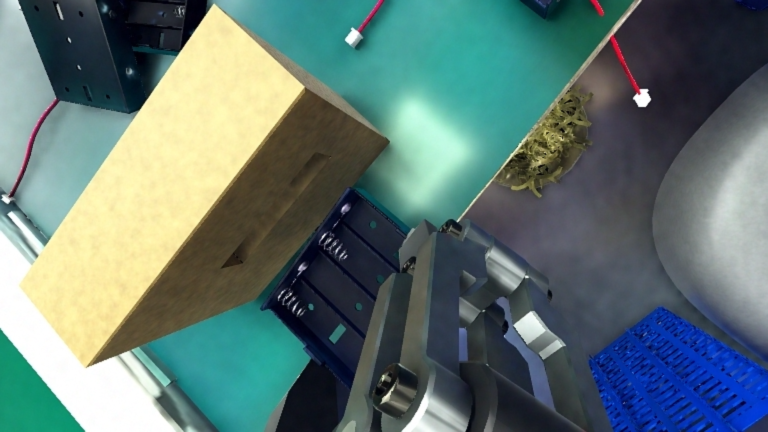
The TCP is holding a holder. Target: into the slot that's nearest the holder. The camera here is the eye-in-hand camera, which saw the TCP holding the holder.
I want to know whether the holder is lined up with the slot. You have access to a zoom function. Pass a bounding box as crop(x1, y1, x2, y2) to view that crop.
crop(170, 110, 440, 380)
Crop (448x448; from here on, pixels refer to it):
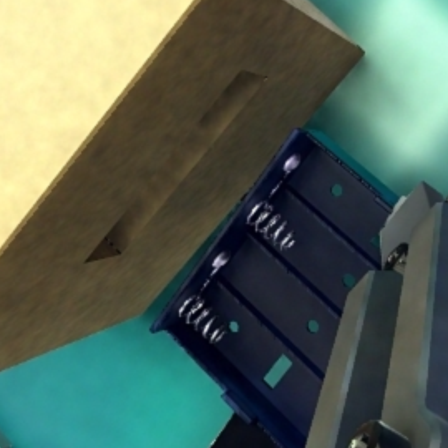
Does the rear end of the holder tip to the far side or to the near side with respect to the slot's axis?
Near side
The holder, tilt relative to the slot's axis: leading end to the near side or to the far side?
Far side
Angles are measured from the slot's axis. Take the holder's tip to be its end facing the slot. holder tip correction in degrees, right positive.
2.3
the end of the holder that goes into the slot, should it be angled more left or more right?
right
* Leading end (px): (232, 228)
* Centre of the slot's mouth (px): (176, 169)
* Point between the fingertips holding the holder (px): (332, 302)
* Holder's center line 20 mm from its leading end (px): (291, 282)
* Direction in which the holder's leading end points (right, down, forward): [-0.74, -0.63, 0.25]
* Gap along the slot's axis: 21 mm
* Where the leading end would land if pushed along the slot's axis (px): (175, 169)
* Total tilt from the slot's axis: 5.7 deg
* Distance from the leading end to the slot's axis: 0 mm
